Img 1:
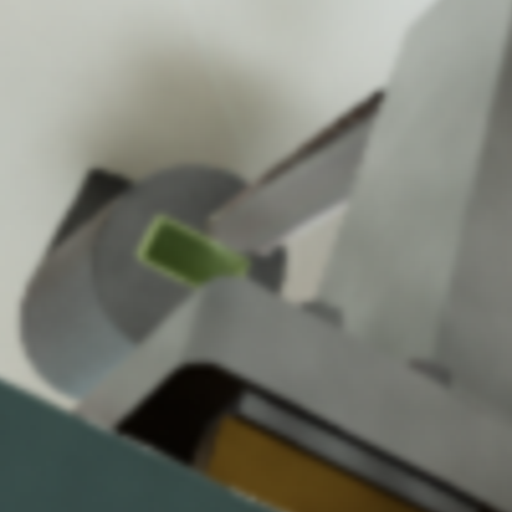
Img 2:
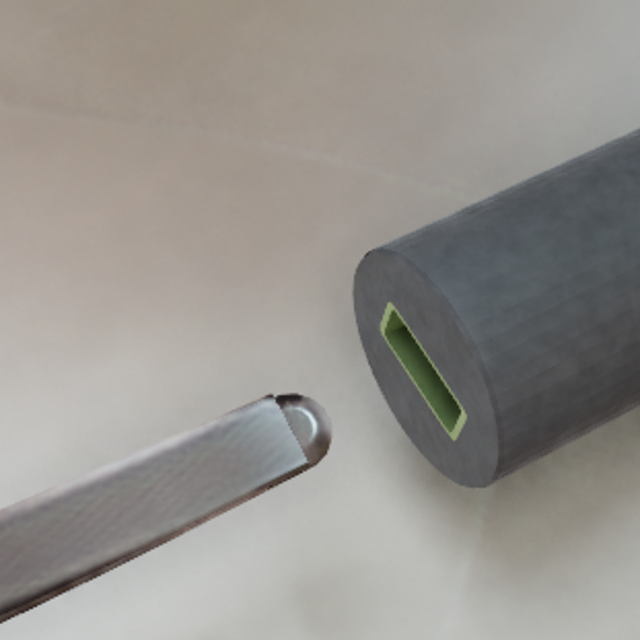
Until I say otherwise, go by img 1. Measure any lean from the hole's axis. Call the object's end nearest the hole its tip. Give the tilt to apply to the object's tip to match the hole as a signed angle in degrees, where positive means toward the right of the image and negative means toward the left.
+5°
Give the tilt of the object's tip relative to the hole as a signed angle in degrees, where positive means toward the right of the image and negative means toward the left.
-5°
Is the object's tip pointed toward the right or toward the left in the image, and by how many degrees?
Toward the left, 5°
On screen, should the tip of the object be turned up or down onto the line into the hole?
up
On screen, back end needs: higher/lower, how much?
Lower, 7°
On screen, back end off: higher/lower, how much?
Higher, 7°
